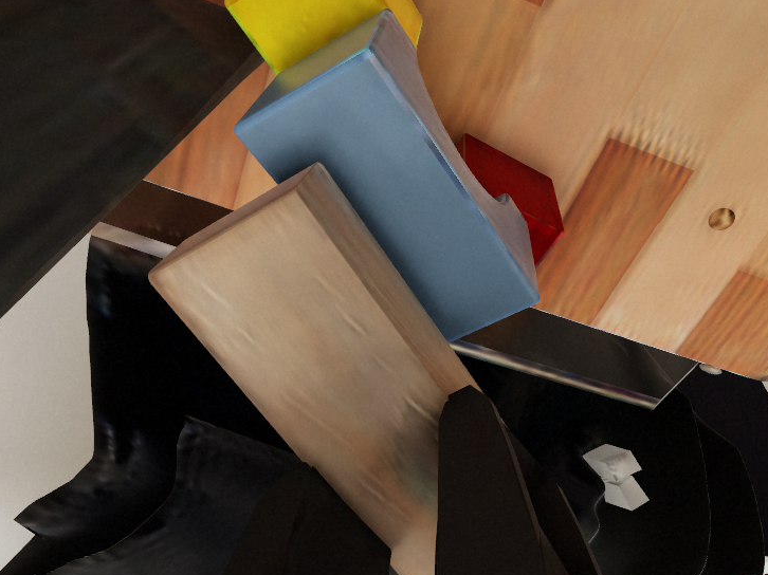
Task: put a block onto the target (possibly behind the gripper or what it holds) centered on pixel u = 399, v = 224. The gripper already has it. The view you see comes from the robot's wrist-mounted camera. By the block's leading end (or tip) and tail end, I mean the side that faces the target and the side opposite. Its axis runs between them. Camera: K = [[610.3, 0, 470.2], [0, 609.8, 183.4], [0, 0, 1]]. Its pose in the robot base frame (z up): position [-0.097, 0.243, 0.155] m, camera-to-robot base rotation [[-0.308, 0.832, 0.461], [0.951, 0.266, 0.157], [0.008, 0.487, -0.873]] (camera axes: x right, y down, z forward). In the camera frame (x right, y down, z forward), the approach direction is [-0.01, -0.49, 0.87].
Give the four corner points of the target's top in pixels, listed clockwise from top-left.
x=226, y=130, x=370, y=44, x=544, y=304, x=420, y=359
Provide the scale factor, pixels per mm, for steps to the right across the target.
5.4
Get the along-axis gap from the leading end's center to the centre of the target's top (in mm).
12
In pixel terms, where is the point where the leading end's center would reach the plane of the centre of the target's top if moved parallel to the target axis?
x=402, y=342
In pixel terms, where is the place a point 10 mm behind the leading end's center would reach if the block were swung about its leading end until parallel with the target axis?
x=390, y=433
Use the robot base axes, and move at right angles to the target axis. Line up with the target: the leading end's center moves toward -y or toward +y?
-y
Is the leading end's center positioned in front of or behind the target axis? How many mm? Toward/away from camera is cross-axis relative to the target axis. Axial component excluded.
29 mm behind
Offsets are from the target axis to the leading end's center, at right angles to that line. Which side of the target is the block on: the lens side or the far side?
the far side
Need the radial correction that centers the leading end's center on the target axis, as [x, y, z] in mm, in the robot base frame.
[-28.3, -8.1, 0.0]
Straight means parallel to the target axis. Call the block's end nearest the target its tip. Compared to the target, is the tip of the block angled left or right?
Right.
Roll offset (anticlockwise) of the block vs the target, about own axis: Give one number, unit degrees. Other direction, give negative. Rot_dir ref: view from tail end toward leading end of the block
+1
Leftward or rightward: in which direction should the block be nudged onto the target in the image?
Leftward
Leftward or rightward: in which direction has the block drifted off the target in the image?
Rightward
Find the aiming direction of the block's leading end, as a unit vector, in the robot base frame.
[0.15, 0.09, -0.99]
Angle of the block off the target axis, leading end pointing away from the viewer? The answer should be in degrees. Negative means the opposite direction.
+9
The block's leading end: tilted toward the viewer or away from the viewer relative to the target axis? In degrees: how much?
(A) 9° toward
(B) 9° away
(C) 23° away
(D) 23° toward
B
